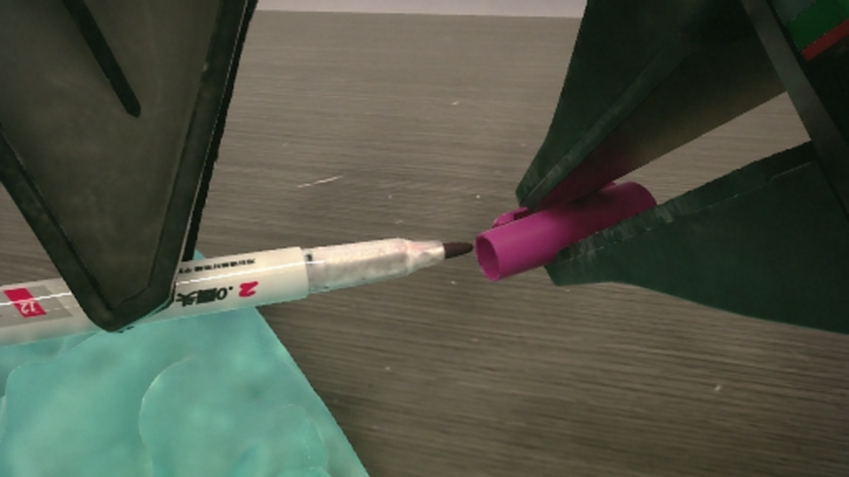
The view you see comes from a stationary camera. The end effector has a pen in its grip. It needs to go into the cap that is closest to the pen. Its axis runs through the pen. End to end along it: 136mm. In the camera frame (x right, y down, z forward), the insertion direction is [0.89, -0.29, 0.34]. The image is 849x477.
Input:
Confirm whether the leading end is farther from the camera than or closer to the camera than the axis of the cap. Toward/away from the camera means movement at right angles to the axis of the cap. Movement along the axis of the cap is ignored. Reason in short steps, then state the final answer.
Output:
Leading end at (473, 246), cap at (486, 258)
Gap along the axis ≈ 1.5 mm
Pushed straight in, it lands at (479, 244)
Its miss has a component of 3.0 px farther from the camera
Scale that way ≈ 1.94 px/mm
Offset = 3.0 / 1.94 = 1.5 mm
Answer: farther

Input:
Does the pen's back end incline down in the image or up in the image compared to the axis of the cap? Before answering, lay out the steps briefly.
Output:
Leading end at (473, 246)
50 mm back along its center line: (231, 282)
If it were straight, that would be at (241, 325)
The difference has a component of 43.7 px up in the image
At about 5.34 px/mm, that's 43.7 / 5.34 = 8.2 mm
Its back end leans asin(8.2 / 50) = 9° that way, so its leading end points down in the image
Answer: up

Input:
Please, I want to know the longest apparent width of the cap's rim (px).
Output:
43

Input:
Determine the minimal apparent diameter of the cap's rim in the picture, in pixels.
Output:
18

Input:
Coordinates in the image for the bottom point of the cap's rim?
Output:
(494, 278)

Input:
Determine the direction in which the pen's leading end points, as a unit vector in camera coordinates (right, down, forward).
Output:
[0.93, -0.13, 0.34]

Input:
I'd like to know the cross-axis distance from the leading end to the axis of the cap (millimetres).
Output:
3.6
